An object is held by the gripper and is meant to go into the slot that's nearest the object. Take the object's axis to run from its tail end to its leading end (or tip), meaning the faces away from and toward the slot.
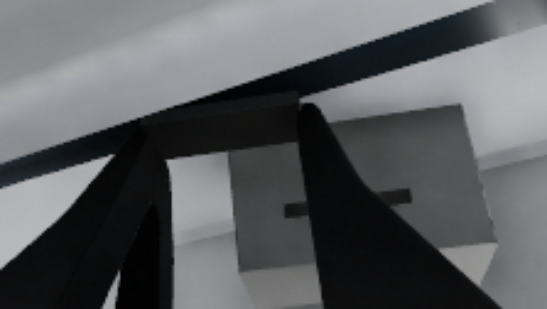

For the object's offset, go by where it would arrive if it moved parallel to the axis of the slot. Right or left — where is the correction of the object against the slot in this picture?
Right
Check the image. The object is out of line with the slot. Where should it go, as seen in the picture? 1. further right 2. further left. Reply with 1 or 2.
1
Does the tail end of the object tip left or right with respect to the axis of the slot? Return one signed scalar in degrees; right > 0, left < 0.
-1
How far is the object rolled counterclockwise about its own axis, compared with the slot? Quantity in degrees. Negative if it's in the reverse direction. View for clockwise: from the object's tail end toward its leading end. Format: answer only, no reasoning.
-1
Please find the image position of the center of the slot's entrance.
(346, 203)
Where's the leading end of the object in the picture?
(232, 145)
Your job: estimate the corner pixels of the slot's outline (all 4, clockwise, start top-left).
(281, 204), (409, 188), (412, 202), (283, 218)
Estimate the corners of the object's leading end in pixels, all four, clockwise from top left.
(160, 149), (305, 128), (307, 140), (160, 161)
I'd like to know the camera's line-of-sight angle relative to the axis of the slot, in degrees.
21°
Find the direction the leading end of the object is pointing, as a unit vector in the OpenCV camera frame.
[0.23, 0.46, 0.86]
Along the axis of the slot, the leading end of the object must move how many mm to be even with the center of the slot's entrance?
38.7 mm
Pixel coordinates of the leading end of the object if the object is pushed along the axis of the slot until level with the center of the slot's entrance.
(256, 216)
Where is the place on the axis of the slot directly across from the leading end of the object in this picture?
(341, 127)
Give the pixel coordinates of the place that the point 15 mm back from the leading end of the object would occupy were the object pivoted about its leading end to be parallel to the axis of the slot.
(219, 108)
